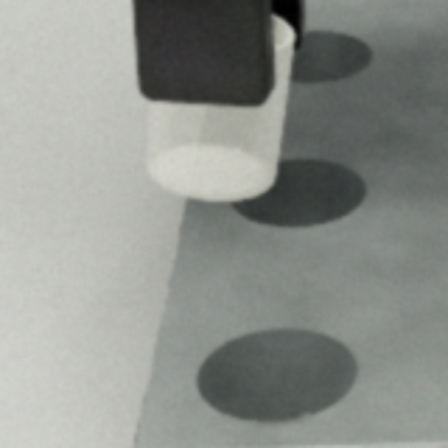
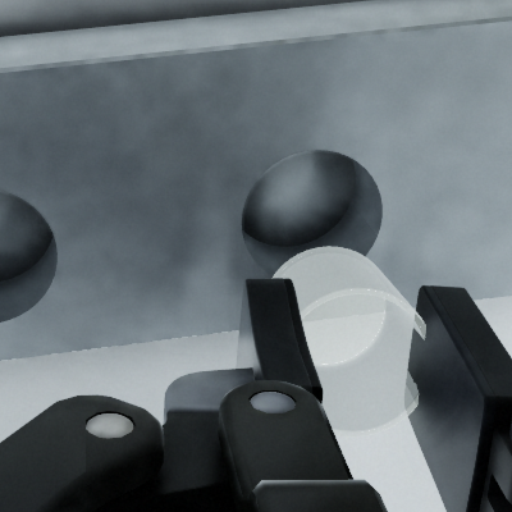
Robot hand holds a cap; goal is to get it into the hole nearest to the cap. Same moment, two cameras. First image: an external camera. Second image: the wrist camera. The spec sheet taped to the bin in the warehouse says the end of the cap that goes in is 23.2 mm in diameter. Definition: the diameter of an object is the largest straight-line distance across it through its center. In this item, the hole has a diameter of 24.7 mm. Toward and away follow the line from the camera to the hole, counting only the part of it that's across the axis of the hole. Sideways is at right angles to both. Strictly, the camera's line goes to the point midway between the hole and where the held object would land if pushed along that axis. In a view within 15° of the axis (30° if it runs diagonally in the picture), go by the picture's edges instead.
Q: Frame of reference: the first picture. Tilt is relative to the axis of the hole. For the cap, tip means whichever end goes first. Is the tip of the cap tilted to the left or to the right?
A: The tip is tilted to the left.
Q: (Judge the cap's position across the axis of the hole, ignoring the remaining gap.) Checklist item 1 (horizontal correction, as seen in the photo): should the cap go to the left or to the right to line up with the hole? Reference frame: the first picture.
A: Right
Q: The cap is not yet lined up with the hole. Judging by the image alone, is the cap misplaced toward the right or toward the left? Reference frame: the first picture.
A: Toward the left
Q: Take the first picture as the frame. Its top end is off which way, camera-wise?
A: Away from the camera.
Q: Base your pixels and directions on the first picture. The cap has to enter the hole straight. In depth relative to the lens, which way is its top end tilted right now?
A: Away from the lens
